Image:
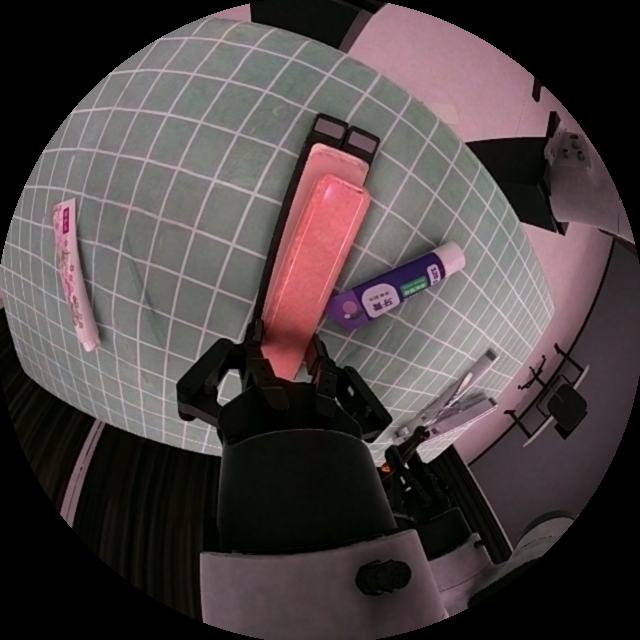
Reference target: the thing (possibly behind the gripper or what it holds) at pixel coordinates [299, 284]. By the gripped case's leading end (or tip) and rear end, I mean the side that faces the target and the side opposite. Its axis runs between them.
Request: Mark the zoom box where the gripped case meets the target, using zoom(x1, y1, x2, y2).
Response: zoom(110, 60, 470, 420)
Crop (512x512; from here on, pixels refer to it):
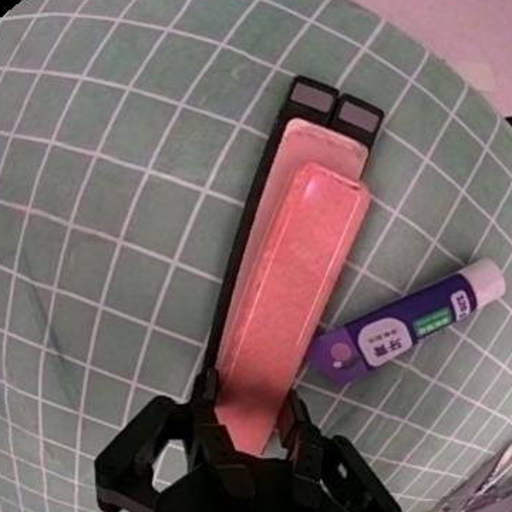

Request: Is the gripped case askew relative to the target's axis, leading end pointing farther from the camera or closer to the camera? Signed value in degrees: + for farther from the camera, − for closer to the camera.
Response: 1.8

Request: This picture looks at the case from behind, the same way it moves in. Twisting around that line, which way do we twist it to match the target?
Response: Counterclockwise.

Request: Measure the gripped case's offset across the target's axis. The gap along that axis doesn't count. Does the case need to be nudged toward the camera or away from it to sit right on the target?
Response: Toward it

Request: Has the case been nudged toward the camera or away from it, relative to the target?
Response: Away from it
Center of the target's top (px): (268, 319)
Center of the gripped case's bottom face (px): (271, 325)
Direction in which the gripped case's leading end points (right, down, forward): [-0.18, -0.46, 0.87]
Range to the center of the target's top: 19.7 cm
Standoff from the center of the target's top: 5 mm
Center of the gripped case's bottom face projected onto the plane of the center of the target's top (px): (270, 322)
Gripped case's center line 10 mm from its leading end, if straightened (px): (273, 332)
